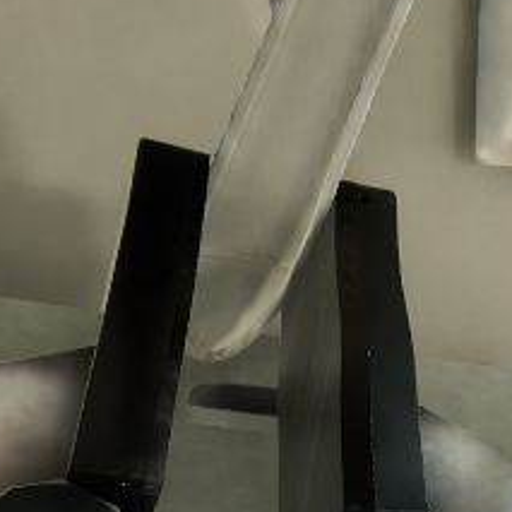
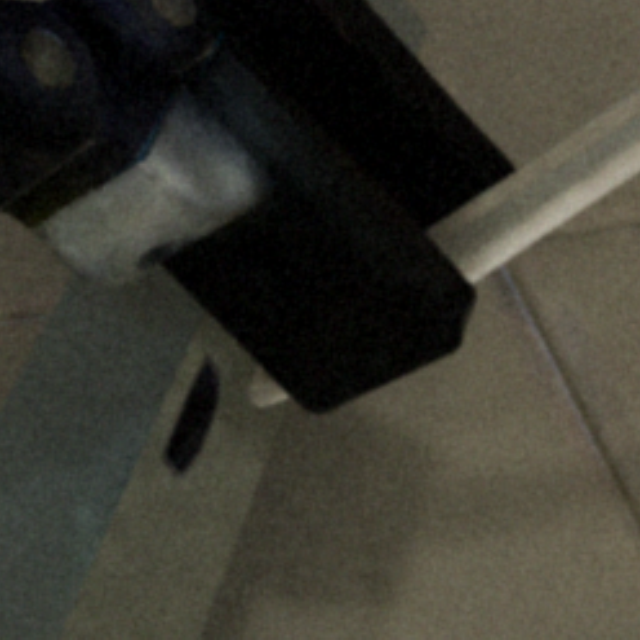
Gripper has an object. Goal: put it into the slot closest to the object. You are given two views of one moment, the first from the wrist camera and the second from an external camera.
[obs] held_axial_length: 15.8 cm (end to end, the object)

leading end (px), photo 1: (205, 355)
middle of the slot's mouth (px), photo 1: (257, 400)
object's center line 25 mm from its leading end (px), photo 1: (250, 244)
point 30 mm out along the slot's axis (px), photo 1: (321, 219)
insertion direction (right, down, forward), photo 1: [-0.28, 0.76, 0.58]
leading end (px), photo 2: (252, 391)
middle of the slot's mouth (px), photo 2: (195, 419)
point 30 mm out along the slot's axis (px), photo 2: (423, 343)
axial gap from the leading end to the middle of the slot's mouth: 3 mm
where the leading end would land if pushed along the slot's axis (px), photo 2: (233, 398)
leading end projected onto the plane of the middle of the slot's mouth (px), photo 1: (201, 369)
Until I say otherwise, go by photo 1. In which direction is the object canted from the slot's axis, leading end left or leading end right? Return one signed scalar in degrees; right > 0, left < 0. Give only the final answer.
-3
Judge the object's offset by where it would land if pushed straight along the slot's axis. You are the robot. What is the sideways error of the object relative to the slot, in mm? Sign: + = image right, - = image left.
-8 mm
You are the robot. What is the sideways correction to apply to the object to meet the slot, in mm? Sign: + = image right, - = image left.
+8 mm
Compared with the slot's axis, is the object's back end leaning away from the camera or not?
no
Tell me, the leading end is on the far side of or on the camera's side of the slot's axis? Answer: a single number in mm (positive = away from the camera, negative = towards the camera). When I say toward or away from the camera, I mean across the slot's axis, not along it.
2
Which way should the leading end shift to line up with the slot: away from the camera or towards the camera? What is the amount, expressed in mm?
2 mm towards
